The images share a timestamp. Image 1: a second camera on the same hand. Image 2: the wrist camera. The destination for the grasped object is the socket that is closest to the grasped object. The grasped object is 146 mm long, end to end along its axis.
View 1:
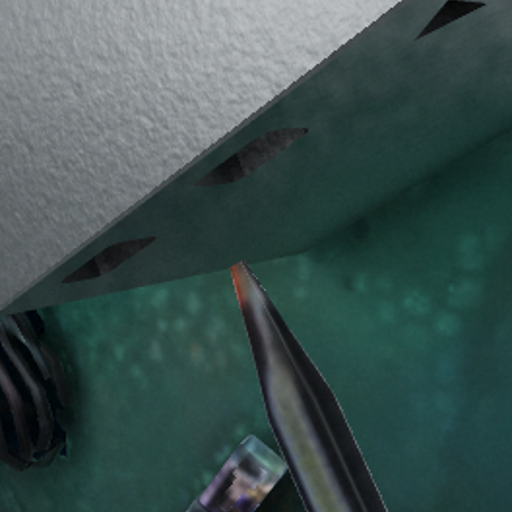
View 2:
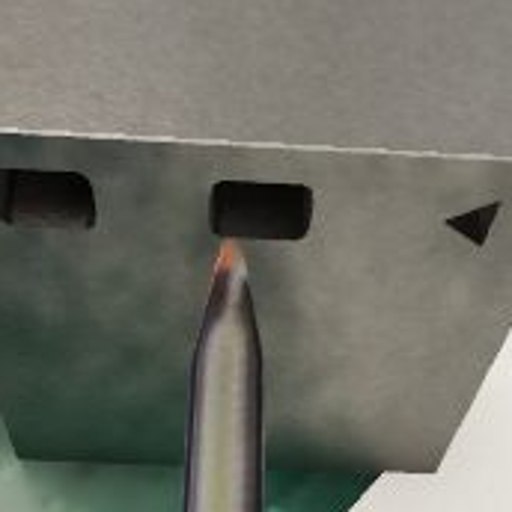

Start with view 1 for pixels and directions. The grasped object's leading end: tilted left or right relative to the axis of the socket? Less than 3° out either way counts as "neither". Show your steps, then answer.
Leading end at (237, 264)
30 mm back along its center line: (330, 475)
If it were straight, that would be at (327, 476)
The difference has a component of 3.0 px right
At about 7.78 px/mm, that's 3.0 / 7.78 = 0.4 mm
Its rear end leans asin(0.4 / 30) = 1° that way, so its leading end points left
So: neither
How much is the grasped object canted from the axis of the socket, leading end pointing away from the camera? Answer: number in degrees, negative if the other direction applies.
-1
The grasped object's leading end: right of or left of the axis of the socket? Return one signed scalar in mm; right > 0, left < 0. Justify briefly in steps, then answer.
Leading end at (237, 264), socket at (250, 158)
Gap along the axis ≈ 12.6 mm
Pushed straight in, it lands at (199, 176)
Its miss has a component of 54.3 px left
Scale that way ≈ 7.62 px/mm
Offset = 54.3 / 7.62 = 7.1 mm
So: -7.1
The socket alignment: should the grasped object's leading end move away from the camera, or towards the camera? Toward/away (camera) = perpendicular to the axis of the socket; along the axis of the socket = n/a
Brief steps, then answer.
View 1: leading end at (237, 264), socket at (250, 158)
View 2: leading end at (232, 243), socket at (260, 211)
Let g be the gap along the axis, d the offset away from view 1's camera, and s the offset to the right in view 1
s ≈ -7.1 mm
In view 1 it looks 11.6 mm out along the axis: 0.97 g + 0.26 d + 0.01 s = 11.6
In view 2 it looks -3.9 mm across the axis (right is positive): -0.67 d + 0.75 s = -3.9
Solving: g = 12.6 mm, d = -2.1 mm
So: Away
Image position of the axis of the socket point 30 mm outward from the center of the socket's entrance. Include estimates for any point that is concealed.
(340, 365)
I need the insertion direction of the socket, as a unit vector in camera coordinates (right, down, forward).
[-0.39, -0.92, 0.06]
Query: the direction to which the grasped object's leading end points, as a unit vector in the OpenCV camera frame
[-0.40, -0.91, 0.04]
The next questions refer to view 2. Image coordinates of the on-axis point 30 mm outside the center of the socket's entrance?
(257, 376)
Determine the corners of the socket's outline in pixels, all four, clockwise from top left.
(209, 179), (316, 185), (307, 241), (208, 236)
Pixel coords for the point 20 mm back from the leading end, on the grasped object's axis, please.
(227, 363)
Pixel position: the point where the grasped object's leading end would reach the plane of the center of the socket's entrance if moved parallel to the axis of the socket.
(234, 175)
